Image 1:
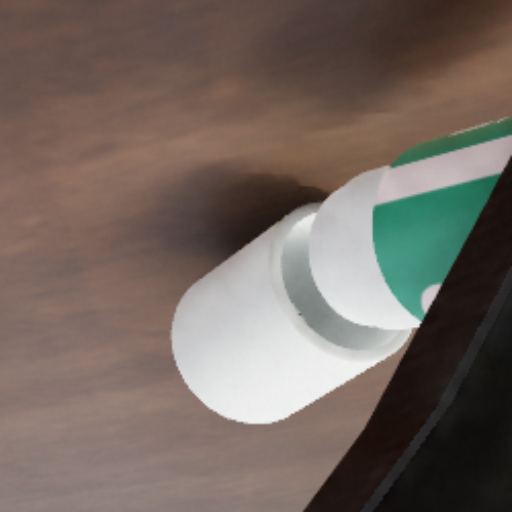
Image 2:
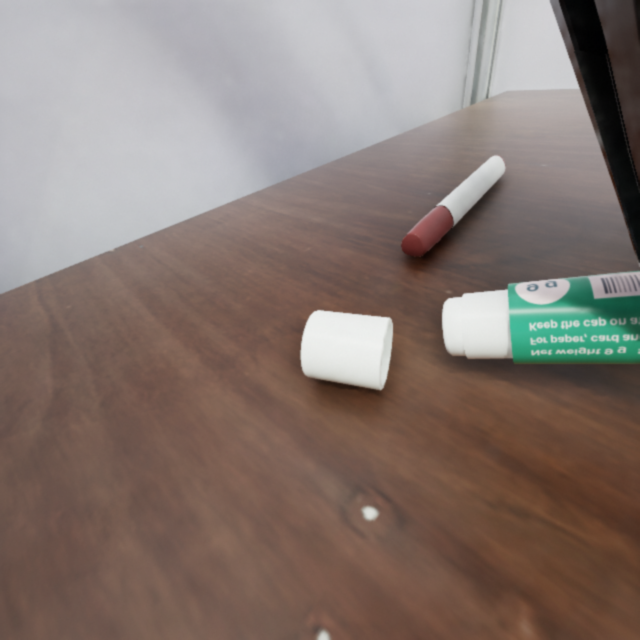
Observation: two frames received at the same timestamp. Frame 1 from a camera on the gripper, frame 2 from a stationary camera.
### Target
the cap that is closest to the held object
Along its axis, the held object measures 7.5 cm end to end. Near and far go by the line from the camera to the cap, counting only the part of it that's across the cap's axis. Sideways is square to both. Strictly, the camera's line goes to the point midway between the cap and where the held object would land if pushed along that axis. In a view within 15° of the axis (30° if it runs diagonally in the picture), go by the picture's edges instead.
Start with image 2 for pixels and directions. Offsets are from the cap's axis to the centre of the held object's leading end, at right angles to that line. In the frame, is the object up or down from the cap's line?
It's up from the line in the frame.

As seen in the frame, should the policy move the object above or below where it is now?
Below

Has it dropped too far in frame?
No

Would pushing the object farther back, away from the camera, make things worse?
Yes

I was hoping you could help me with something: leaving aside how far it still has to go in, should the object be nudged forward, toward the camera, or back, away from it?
forward

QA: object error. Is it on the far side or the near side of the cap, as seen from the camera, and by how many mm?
Far side, 1 mm

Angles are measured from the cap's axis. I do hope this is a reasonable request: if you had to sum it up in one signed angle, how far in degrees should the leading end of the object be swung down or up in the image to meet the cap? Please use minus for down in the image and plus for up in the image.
+9°

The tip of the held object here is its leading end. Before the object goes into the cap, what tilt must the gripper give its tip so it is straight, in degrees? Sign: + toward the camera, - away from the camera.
+12°

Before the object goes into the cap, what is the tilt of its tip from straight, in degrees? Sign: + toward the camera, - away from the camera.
-12°

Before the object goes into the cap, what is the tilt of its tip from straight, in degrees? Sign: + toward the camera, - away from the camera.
-12°
